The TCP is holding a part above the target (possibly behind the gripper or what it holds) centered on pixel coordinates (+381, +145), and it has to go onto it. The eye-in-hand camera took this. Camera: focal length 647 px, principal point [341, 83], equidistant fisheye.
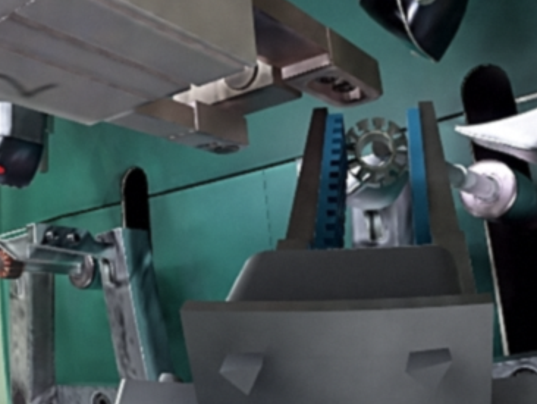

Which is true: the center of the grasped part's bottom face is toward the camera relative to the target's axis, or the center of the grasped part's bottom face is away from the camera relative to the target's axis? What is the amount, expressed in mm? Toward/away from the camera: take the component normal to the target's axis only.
2.2 mm toward
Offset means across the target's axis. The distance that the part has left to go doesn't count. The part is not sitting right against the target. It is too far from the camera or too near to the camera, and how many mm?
Too near to the camera, by 2.2 mm.
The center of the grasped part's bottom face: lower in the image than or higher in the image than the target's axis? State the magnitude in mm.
3.1 mm lower
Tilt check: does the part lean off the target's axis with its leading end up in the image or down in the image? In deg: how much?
7° down
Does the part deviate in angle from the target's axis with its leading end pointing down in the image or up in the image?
Down
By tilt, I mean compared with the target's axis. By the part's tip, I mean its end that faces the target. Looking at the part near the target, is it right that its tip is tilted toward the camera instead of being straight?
No
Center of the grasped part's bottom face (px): [376, 156]
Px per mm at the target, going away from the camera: 3.2
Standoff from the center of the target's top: 5.0 mm
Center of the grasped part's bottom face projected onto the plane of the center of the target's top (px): [384, 158]
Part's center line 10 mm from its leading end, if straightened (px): [361, 150]
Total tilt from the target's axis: 22°
